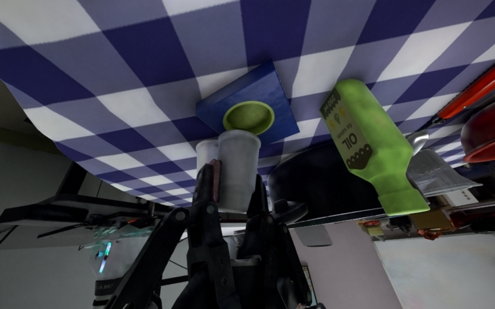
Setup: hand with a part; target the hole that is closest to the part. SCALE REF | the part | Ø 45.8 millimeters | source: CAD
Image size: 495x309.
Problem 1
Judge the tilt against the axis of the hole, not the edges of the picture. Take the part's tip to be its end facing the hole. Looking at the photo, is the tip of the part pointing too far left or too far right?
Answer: It's pointing too far right.

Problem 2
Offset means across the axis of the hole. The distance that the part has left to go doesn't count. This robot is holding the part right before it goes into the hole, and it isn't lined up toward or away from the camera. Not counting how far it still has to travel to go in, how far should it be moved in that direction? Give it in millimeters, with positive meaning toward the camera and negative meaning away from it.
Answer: +15 mm

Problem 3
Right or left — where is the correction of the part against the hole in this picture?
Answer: Right
